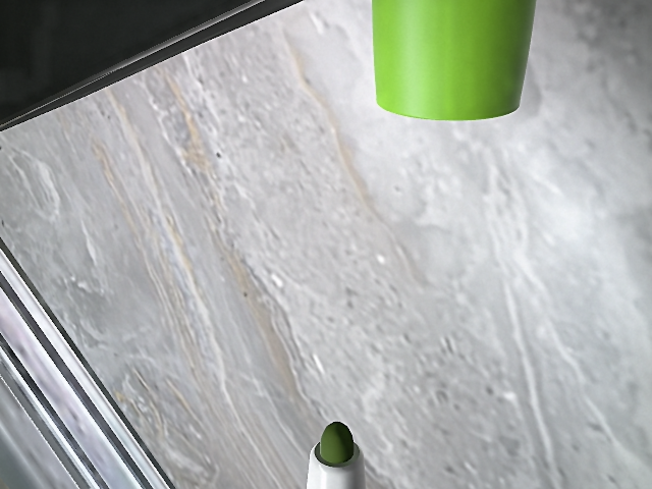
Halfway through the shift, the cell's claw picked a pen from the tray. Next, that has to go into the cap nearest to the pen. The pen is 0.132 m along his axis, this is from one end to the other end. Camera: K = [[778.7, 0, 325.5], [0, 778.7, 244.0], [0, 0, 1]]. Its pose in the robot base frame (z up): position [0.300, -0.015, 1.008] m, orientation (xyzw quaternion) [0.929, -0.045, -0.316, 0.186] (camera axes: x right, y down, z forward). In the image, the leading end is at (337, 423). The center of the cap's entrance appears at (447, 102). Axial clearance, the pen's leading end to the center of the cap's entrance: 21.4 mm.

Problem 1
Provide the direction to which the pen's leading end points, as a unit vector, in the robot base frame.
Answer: [0.23, 0.97, -0.01]
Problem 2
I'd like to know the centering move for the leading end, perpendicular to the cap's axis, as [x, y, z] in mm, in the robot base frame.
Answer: [0.5, -0.7, -14.3]
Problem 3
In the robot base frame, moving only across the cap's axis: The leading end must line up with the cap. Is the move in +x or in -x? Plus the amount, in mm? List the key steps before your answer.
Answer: Move right ≈ 7.6 mm, along [0.85, -0.20, -0.49]
Move away from the camera ≈ 12.1 mm, along [-0.49, 0.07, -0.87]
x: 7.6 × 0.85 + 12.1 × -0.49 = 0.5 mm
So: +x, 0.5 mm
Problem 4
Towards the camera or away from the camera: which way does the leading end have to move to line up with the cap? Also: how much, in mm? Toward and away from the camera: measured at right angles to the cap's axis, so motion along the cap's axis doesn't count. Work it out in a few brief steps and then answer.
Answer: Leading end at (337, 423), cap at (447, 102)
Gap along the axis ≈ 21.4 mm
Pushed straight in, it lands at (336, 146)
Its miss has a component of 44.8 px towards the camera
Scale that way ≈ 3.7 px/mm
Offset = 44.8 / 3.7 = 12.1 mm
So: Away, 12.1 mm
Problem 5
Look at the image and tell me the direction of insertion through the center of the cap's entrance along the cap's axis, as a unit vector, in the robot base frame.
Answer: [0.21, 0.98, -0.04]
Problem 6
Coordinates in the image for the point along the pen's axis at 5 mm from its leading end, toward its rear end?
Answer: (336, 475)
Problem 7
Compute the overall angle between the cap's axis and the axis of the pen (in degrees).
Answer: 2°
